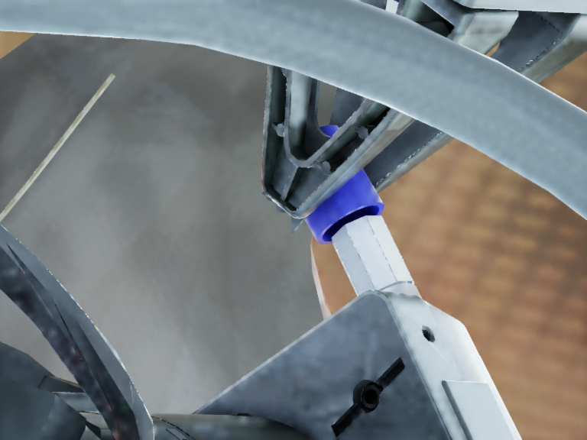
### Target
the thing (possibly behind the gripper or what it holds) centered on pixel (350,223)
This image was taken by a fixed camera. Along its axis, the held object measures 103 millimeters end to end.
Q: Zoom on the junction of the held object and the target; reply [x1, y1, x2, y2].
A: [290, 170, 400, 280]
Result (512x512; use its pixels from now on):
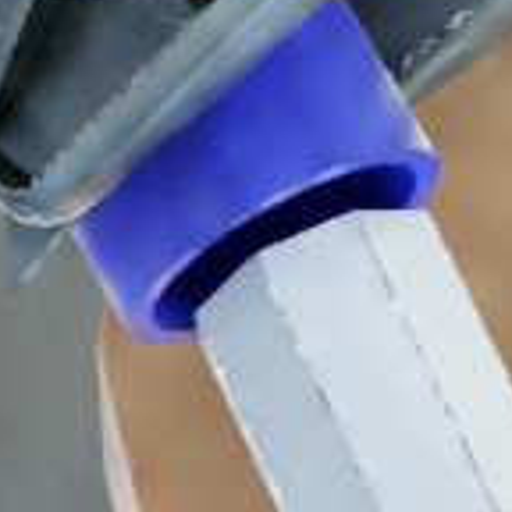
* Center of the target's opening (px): x=283, y=247
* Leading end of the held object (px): x=315, y=282
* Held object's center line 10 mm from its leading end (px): x=396, y=447
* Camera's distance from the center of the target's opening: 46.8 cm
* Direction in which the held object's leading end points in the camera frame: [-0.39, -0.82, 0.42]
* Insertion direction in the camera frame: [-0.47, -0.84, 0.29]
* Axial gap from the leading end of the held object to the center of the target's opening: 2.0 mm
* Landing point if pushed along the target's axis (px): x=296, y=249

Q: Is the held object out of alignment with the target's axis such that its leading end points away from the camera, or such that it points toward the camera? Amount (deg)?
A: Away, 8 deg

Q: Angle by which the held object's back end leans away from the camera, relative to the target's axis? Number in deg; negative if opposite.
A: -8

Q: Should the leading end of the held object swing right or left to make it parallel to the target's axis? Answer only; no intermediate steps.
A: Left

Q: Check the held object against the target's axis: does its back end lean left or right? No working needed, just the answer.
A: Left

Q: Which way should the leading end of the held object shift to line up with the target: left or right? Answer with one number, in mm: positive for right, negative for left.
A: -0.5

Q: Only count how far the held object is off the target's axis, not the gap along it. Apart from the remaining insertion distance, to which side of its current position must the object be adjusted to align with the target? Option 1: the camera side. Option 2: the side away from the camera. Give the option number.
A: 1

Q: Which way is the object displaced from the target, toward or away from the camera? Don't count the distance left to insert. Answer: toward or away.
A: away
